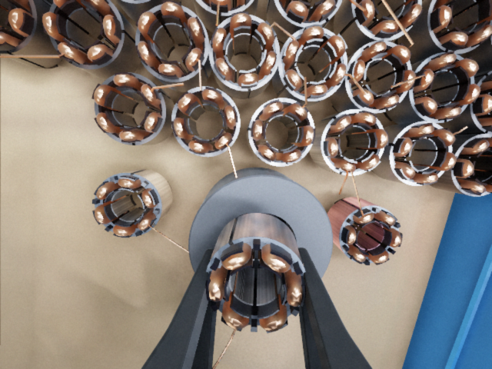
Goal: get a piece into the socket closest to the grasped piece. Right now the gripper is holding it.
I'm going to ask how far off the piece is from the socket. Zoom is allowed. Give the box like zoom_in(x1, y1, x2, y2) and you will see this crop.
zoom_in(180, 170, 360, 350)
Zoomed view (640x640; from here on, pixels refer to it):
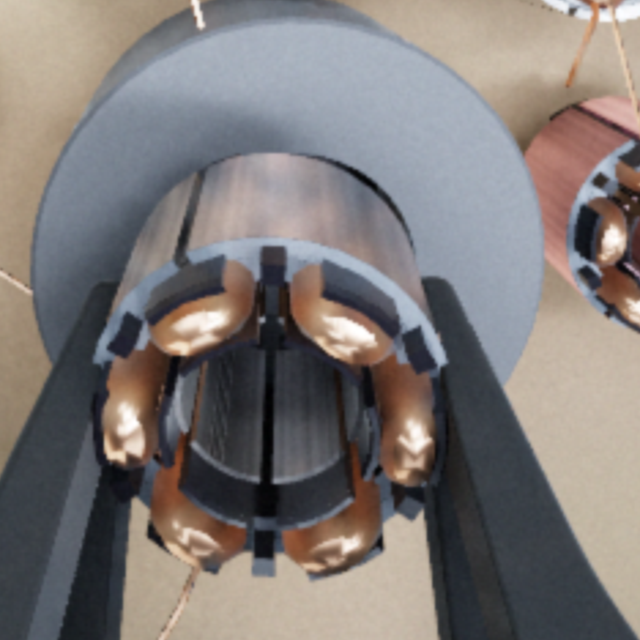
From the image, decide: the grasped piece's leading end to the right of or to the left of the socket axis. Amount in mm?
2.3 mm left
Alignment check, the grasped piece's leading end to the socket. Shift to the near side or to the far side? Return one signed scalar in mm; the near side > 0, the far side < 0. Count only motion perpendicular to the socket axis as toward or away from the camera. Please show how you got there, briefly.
Leading end at (273, 269), socket at (291, 275)
Gap along the axis ≈ 12.1 mm
Pushed straight in, it lands at (266, 235)
Its miss has a component of 44.6 px to the near side
Scale that way ≈ 6.23 px/mm
Offset = 44.6 / 6.23 = 7.2 mm
=> -7.2
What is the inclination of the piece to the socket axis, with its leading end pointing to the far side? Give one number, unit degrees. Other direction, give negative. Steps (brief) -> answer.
If it were straight, the piece would be seen about 25° from end-on
It's seen about 28° from end-on
Its back end leans 28 - 25 = 3° to the far side, so its leading end points to the near side
=> -3
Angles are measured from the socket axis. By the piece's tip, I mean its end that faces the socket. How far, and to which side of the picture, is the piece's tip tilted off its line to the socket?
7° to the right
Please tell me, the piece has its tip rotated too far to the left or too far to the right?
Too far to the right.
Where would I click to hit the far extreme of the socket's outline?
(317, 387)
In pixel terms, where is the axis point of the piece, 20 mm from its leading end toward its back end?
(270, 356)
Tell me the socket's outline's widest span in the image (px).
252
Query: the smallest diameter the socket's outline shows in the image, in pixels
235
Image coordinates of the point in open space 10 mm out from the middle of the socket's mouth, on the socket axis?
(299, 306)
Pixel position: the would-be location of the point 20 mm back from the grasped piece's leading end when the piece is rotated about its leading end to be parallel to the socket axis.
(289, 345)
